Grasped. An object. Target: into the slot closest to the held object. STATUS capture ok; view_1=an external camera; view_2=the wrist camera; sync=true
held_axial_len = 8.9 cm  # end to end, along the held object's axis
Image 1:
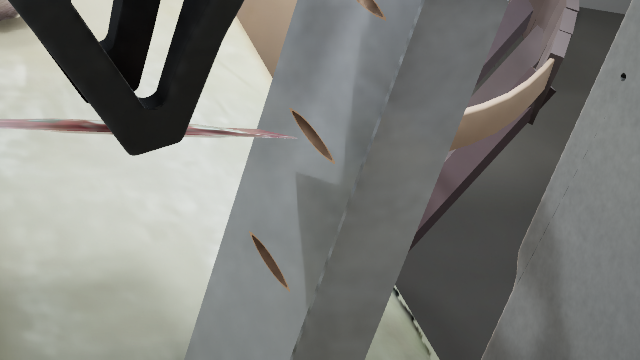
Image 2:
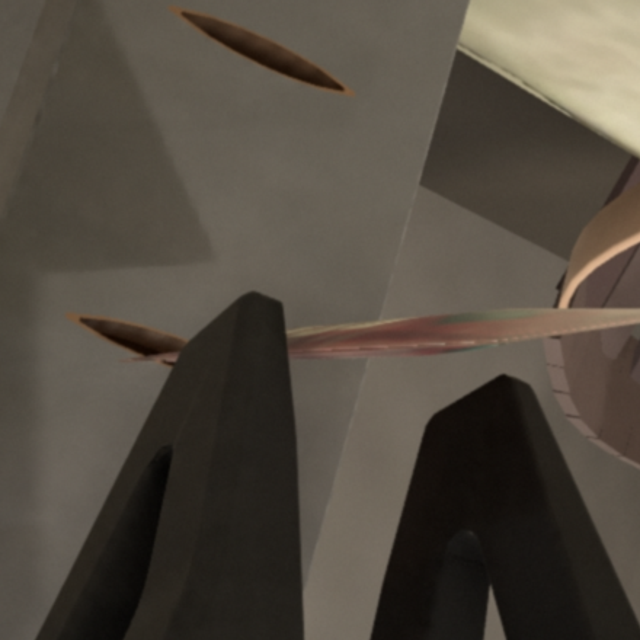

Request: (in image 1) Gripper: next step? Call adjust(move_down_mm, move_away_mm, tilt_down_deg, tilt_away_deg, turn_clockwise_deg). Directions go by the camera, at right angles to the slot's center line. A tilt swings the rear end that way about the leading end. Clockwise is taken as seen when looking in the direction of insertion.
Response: adjust(0.2, -0.1, 1, 0, 0)
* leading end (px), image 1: [278, 133]
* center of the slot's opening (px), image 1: [311, 135]
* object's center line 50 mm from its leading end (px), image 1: [110, 127]
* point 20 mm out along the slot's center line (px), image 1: [249, 133]
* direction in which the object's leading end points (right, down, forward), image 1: [0.85, 0.01, 0.53]
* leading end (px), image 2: [201, 349]
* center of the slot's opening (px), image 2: [171, 350]
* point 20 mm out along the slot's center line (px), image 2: [227, 345]
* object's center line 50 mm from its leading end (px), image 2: [391, 336]
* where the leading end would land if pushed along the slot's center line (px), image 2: [172, 352]
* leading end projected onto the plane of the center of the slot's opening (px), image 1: [311, 134]
